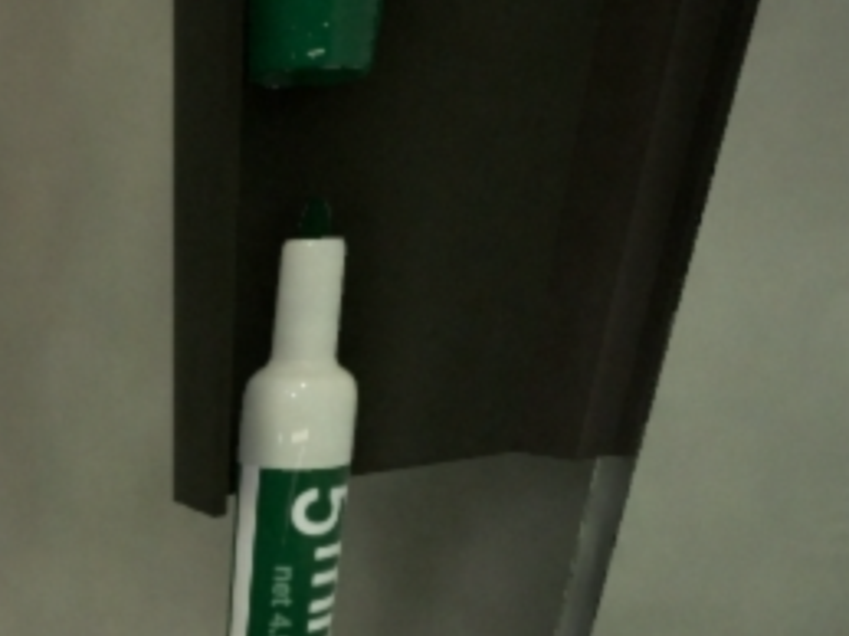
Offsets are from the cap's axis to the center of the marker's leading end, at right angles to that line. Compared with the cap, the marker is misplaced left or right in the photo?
Right
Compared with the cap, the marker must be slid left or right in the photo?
Left
